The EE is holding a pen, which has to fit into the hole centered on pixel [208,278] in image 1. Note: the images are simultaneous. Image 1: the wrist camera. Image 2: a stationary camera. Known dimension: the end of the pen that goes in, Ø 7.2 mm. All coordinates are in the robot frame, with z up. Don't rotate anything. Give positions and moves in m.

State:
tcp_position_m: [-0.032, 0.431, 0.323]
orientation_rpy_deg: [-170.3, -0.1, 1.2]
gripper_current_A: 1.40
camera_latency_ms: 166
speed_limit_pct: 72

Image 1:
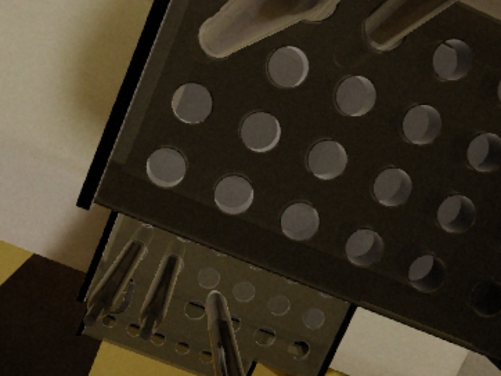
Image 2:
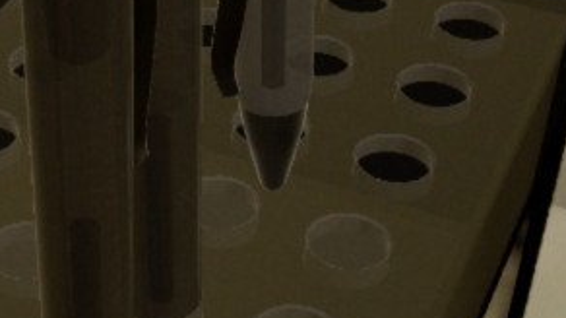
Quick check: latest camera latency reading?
166 ms
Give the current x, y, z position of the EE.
[-0.032, 0.431, 0.323]
